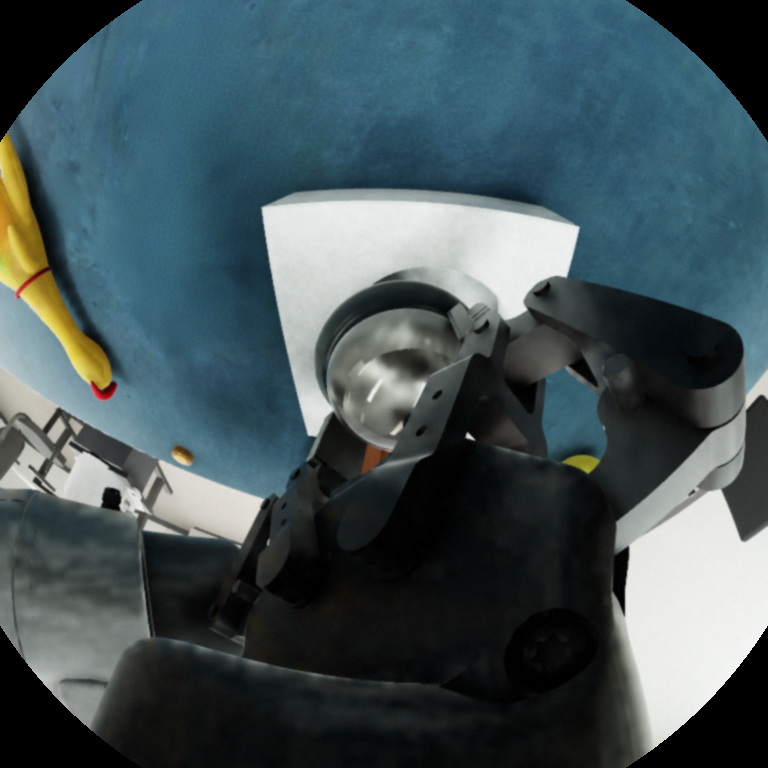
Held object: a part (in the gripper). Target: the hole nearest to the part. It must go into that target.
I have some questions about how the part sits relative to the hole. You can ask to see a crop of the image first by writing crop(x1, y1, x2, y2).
crop(180, 140, 540, 500)
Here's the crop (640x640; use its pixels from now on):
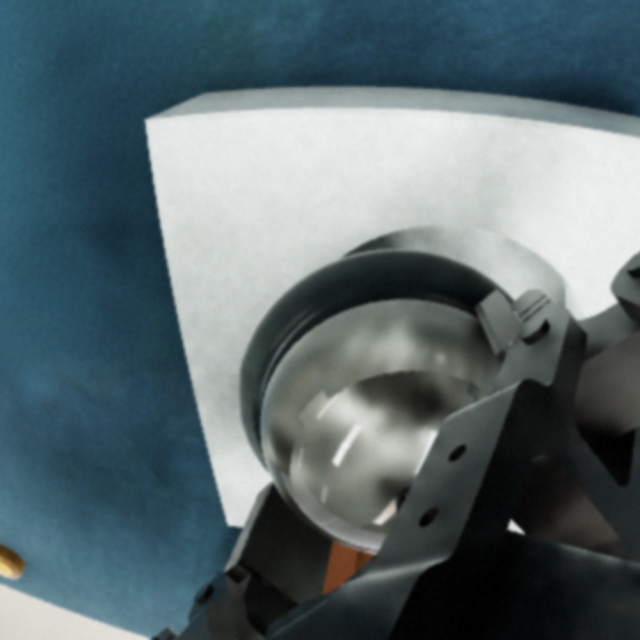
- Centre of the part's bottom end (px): (393, 398)
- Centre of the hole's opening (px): (440, 370)
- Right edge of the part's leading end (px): (540, 389)
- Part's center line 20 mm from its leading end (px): (401, 441)
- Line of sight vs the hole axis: 36°
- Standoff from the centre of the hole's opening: 8.0 mm
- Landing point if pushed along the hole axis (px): (394, 380)
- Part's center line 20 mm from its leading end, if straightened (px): (390, 450)

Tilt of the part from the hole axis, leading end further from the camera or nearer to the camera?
Further

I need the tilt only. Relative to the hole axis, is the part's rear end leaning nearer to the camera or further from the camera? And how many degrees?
8° nearer

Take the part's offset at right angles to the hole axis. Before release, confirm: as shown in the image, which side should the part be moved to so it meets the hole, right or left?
Right

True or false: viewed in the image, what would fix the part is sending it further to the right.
True

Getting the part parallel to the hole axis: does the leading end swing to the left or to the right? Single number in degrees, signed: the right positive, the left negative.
7

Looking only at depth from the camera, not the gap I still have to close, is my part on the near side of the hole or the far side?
It's on the far side.

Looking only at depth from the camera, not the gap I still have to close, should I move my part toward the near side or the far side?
Toward the near side.
